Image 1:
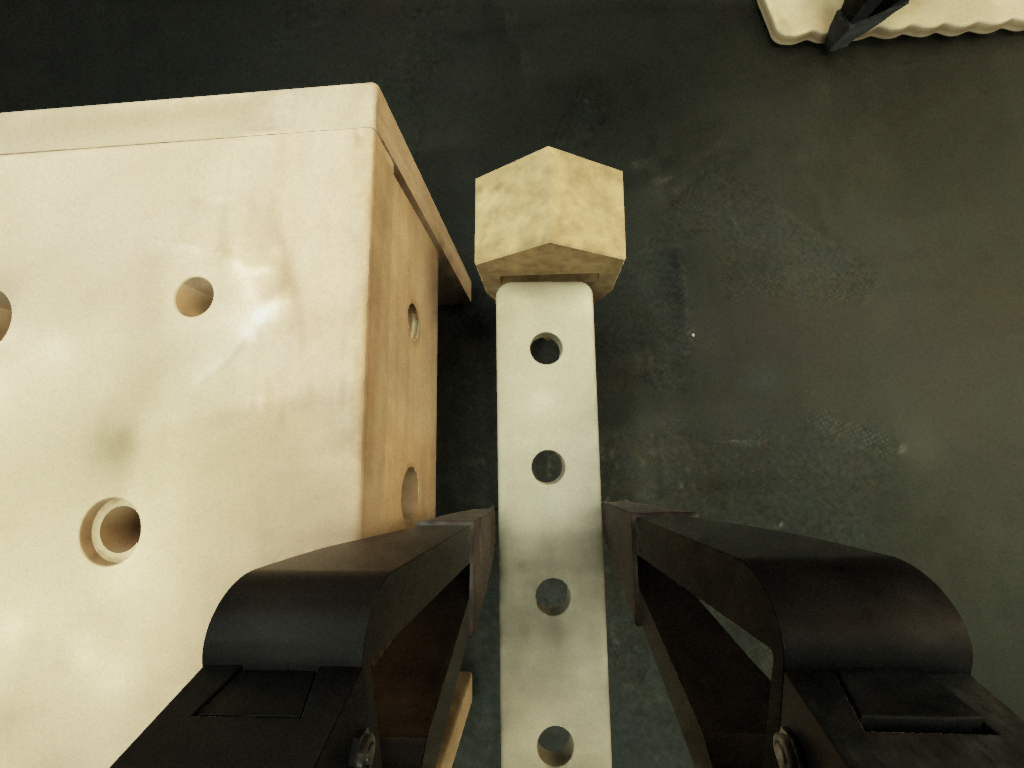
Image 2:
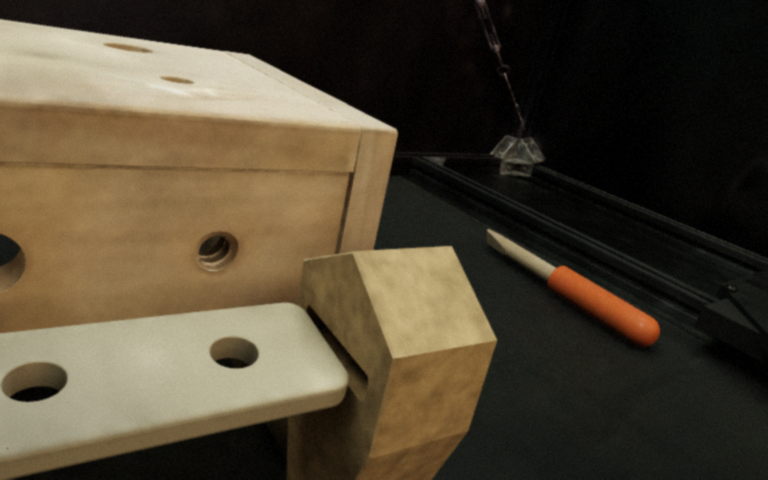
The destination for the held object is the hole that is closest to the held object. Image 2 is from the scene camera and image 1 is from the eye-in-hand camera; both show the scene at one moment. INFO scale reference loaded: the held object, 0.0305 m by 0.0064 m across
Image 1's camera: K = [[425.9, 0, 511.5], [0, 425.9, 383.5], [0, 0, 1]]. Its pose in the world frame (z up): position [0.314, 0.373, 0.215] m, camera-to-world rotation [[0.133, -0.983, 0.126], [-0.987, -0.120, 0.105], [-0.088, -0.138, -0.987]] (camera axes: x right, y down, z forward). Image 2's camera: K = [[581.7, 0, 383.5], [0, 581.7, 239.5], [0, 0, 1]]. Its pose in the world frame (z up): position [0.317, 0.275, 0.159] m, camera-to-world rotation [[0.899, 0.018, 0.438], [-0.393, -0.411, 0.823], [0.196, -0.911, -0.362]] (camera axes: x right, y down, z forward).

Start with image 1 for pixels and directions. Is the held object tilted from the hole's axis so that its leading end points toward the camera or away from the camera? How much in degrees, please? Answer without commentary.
0°

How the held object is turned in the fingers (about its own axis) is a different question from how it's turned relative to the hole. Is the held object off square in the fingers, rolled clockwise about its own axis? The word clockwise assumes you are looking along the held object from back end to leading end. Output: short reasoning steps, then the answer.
Across its leading end, its midline runs from (501, 283) to (586, 283)
Square in the fingers, that would run from (501, 285) to (587, 281)
So it's rolled about 6° clockwise
So: Yes

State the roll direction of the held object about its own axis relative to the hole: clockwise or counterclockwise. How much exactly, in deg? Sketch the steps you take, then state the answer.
Across its leading end, its midline runs from (501, 283) to (586, 283)
Matched to the hole, that would run from (501, 285) to (587, 281)
So it's rolled about 6° clockwise
So: Clockwise, 6°

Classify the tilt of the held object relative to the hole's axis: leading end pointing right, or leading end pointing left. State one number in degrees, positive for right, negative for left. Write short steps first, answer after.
Leading end at (544, 283)
50 mm back along its center line: (548, 441)
If it were straight, that would be at (545, 442)
The difference has a component of 2.4 px right
At about 3.32 px/mm, that's 2.4 / 3.32 = 0.7 mm
Its back end leans asin(0.7 / 50) = 1° that way, so its leading end points left
So: -1

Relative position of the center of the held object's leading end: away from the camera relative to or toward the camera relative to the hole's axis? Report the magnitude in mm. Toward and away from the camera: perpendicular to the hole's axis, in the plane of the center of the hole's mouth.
Away, 0.4 mm

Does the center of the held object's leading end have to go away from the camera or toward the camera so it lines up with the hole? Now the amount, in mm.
Toward, 0.4 mm
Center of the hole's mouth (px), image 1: (549, 278)
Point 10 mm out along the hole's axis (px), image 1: (549, 309)
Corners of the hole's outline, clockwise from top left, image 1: (499, 276), (600, 272), (597, 281), (501, 284)
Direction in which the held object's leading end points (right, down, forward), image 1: [-0.01, -0.99, 0.14]
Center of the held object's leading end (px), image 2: (324, 348)
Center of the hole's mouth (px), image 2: (333, 350)
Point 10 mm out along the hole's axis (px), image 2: (293, 356)
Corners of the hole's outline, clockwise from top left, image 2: (307, 303), (369, 378), (363, 405), (303, 327)
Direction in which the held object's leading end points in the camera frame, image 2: [0.83, -0.04, 0.56]
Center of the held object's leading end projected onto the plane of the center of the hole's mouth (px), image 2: (329, 348)
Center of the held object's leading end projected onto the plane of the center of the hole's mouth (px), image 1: (544, 279)
